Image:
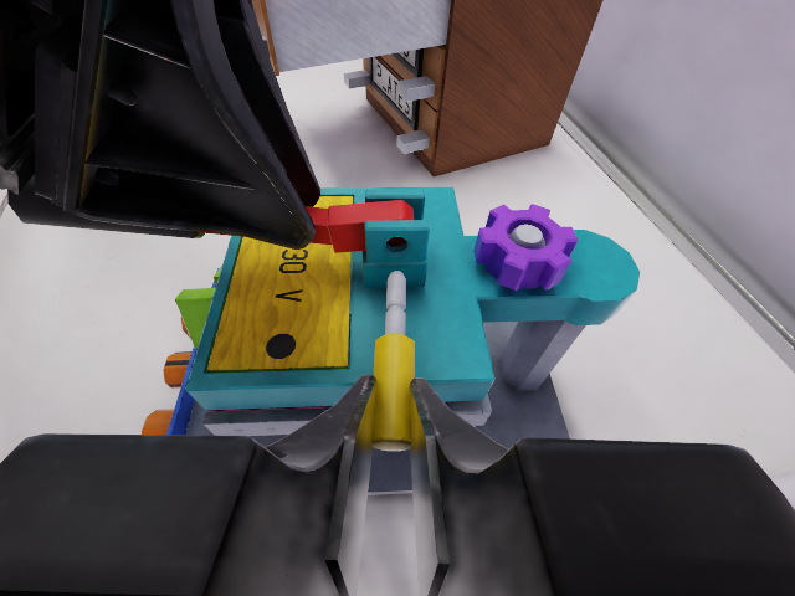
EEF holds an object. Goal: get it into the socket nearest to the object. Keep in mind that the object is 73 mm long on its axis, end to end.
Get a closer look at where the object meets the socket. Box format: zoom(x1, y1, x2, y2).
zoom(340, 210, 480, 350)
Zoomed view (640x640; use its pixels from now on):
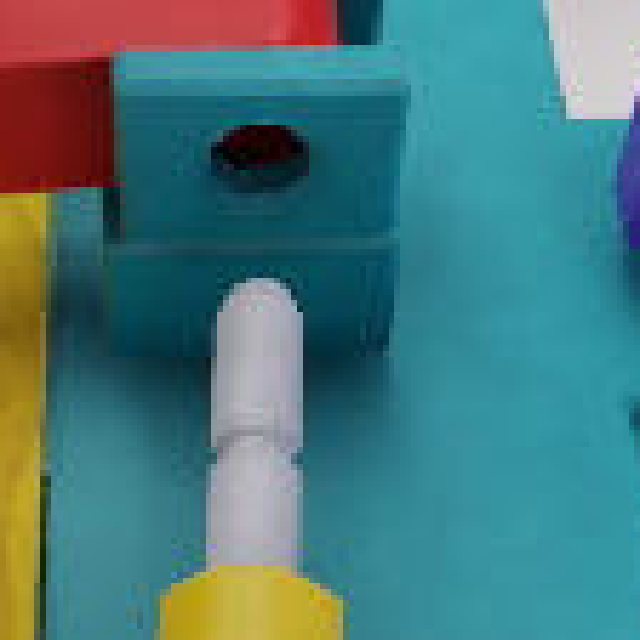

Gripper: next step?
Swing the object's rear end 3 degrees to the right and 3 degrees nearer to the camera, pivoting on its leading end. Move the object 1 mm to the right and 5 mm nearer to the camera. Then push it straight in.
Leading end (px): (260, 292)
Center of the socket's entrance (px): (261, 169)
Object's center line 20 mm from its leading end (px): (255, 468)
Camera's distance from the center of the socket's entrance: 17.5 cm
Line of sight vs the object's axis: 53 degrees
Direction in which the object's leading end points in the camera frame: [0.02, -0.83, 0.56]
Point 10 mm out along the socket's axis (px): (264, 244)

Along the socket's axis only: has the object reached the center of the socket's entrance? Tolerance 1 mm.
No
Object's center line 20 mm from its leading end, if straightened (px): (267, 462)
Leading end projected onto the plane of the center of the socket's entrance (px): (256, 201)
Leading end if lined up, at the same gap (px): (265, 261)
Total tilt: 4 degrees
